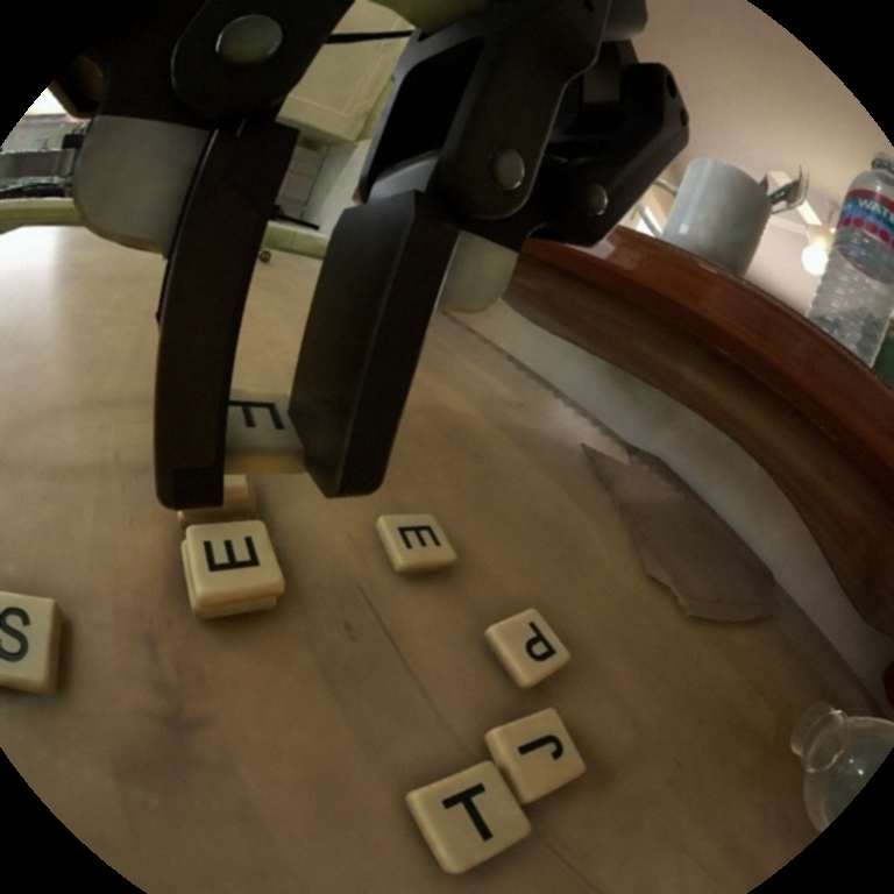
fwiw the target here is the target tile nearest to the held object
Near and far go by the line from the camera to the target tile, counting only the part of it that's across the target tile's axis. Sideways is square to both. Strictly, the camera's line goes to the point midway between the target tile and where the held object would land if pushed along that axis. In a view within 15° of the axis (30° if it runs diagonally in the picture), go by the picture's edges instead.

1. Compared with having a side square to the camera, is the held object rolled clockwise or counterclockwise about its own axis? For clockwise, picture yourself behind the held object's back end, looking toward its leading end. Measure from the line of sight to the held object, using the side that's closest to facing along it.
counterclockwise
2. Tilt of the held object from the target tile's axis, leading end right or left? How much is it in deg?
left, 1°
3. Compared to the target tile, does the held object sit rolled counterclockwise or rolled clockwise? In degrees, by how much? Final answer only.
0°
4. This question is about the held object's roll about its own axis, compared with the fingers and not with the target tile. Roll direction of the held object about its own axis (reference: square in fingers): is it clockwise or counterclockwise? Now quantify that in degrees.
clockwise, 1°
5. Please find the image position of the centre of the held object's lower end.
(242, 437)
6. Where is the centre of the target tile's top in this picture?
(232, 553)
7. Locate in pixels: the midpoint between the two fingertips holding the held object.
(255, 464)
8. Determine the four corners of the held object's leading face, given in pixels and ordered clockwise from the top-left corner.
(185, 404), (283, 410), (312, 474), (188, 476)
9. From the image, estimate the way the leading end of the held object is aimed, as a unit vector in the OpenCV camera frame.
[-0.41, 0.81, 0.42]
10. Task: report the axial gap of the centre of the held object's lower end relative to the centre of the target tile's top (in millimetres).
29.4 mm
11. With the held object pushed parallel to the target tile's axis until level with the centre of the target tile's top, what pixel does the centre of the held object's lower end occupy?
(233, 552)
